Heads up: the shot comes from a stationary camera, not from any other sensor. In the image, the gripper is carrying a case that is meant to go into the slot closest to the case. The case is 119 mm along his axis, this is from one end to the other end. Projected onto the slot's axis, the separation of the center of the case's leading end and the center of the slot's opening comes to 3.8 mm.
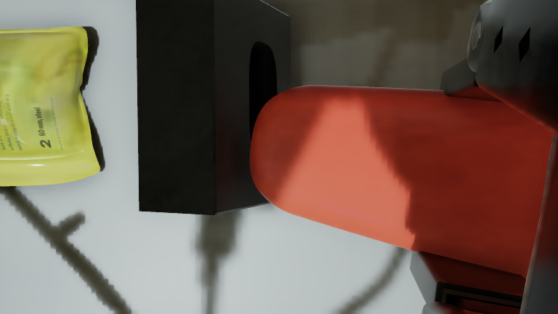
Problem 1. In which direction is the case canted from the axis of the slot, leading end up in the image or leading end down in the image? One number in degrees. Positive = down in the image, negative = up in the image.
-10.1
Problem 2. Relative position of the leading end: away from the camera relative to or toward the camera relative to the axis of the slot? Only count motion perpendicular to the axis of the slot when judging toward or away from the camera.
toward
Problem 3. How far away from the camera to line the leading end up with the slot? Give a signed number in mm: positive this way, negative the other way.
13.0
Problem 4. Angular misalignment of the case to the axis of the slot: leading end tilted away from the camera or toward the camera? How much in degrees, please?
0.7° toward
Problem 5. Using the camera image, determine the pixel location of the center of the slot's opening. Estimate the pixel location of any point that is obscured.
(264, 102)
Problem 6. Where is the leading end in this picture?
(256, 142)
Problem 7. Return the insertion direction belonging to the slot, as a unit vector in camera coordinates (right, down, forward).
[-0.89, 0.01, 0.45]
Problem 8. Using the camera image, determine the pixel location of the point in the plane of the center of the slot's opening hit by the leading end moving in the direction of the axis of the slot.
(245, 142)
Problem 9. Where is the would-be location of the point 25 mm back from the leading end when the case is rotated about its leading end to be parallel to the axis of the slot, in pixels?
(338, 140)
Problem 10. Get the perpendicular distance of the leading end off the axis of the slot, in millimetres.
17.5
